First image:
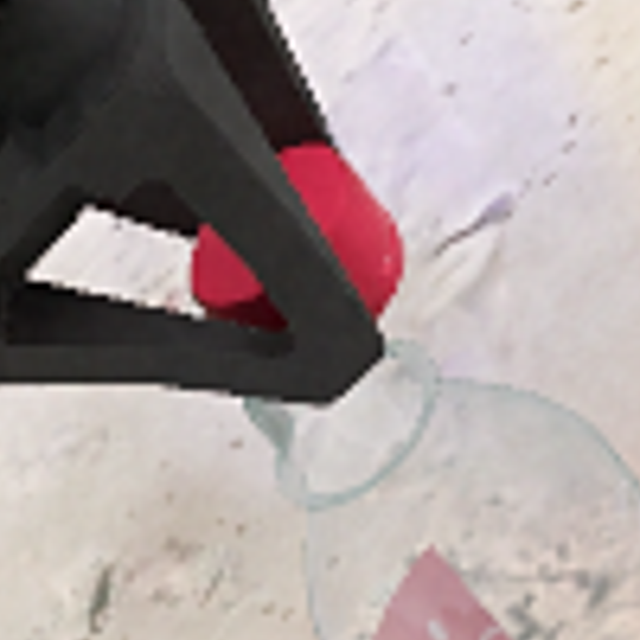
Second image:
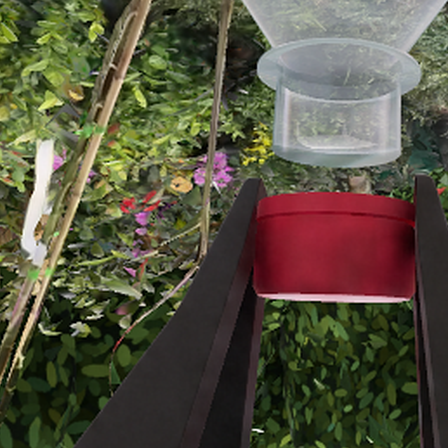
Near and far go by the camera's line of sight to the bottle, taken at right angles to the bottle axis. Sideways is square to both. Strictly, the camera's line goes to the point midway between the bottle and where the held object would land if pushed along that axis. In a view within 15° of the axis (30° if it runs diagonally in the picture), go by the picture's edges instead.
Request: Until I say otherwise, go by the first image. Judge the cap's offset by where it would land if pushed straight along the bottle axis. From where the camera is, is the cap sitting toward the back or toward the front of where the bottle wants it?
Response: front

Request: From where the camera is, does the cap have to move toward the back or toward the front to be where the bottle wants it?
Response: back

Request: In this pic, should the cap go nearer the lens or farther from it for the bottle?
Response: Farther

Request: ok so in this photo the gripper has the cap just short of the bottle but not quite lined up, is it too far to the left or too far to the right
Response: too far to the right

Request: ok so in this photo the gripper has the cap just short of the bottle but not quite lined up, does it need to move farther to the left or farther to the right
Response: farther to the left
